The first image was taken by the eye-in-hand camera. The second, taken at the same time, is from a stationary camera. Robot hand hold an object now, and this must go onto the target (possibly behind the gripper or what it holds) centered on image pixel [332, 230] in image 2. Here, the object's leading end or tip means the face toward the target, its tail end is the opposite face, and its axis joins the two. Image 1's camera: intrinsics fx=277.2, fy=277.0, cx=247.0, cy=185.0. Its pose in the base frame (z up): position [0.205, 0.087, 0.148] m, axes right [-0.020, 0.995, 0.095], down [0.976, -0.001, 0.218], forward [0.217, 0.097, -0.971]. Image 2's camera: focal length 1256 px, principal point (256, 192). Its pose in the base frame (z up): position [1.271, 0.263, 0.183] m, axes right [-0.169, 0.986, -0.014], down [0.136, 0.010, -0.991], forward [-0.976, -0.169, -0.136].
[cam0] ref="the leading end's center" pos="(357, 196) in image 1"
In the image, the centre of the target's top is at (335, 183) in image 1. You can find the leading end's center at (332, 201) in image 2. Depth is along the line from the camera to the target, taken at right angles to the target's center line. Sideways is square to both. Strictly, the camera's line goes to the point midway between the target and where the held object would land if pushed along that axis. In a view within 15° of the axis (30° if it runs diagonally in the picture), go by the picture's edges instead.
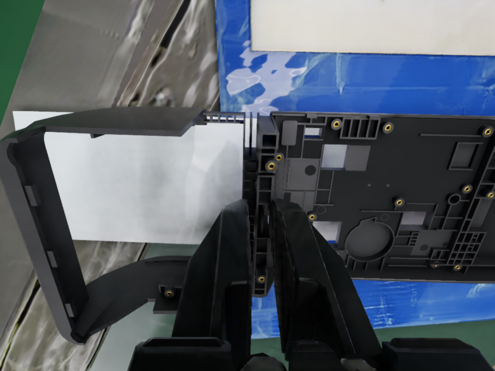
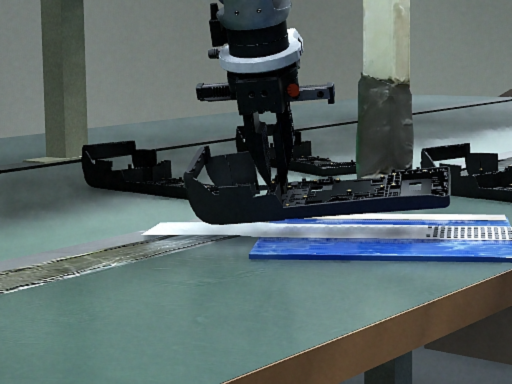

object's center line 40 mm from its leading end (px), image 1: (402, 253)
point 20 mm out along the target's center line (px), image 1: (352, 192)
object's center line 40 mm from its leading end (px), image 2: (326, 155)
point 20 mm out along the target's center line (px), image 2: (332, 207)
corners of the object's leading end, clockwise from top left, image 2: (225, 194), (450, 177), (449, 208), (210, 225)
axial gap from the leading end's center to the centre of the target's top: 25 mm
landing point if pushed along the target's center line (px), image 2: (332, 230)
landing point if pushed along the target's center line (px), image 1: (334, 184)
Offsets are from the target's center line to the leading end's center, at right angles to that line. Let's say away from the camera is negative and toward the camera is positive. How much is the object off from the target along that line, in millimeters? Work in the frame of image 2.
+1 mm
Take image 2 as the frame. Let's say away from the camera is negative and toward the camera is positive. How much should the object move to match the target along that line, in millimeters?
-1 mm
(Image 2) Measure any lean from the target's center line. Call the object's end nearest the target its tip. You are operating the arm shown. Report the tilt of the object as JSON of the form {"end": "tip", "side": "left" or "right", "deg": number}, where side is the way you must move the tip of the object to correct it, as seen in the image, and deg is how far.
{"end": "tip", "side": "left", "deg": 6}
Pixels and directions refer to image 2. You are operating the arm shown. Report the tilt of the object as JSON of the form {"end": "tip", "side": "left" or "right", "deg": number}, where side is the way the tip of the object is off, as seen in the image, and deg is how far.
{"end": "tip", "side": "right", "deg": 6}
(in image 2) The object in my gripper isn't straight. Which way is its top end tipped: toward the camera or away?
Toward the camera.
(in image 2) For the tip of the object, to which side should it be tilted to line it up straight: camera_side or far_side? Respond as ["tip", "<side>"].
["tip", "camera_side"]
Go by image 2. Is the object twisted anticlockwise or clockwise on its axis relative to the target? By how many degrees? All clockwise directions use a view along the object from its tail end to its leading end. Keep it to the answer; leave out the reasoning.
0 degrees
